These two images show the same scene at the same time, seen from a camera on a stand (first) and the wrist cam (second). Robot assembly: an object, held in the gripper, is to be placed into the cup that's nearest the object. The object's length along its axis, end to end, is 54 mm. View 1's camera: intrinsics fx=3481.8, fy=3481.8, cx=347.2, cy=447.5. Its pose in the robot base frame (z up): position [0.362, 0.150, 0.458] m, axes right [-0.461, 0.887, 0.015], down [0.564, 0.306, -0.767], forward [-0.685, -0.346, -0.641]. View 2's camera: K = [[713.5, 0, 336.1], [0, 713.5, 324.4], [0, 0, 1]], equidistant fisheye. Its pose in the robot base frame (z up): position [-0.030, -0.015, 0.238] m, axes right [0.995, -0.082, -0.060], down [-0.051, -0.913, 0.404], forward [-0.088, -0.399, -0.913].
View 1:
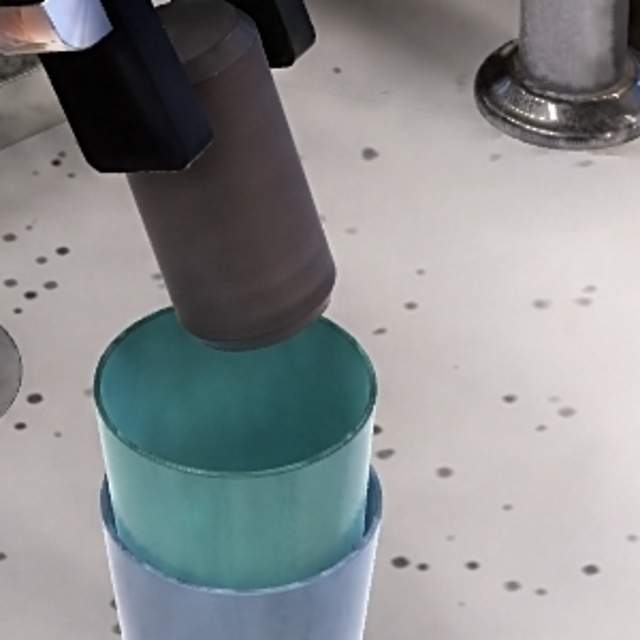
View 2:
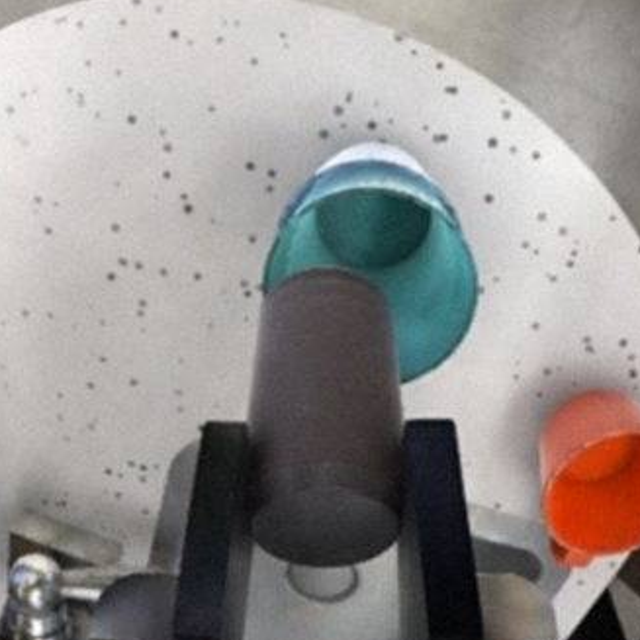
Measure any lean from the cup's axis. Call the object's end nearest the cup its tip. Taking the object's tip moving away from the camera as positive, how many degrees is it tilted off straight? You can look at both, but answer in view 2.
-17°

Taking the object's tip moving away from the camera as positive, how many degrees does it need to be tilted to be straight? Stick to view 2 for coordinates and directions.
17°

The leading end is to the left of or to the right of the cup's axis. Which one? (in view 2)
Left

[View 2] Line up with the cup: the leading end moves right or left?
Right

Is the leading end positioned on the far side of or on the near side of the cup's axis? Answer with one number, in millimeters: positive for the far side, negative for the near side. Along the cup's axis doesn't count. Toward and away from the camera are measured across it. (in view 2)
1

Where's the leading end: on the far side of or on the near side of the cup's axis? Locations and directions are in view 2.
Far side
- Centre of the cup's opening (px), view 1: [235, 384]
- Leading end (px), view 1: [263, 311]
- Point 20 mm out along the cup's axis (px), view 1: [235, 290]
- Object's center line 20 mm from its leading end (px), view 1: [228, 211]
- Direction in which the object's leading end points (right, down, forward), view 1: [0.27, 0.80, 0.54]
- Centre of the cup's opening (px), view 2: [370, 292]
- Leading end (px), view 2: [325, 310]
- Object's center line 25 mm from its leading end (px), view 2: [325, 398]
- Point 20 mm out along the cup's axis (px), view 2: [368, 330]
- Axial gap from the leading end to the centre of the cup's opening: 10 mm
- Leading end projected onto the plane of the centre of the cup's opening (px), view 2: [328, 293]
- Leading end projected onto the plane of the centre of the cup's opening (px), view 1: [263, 355]
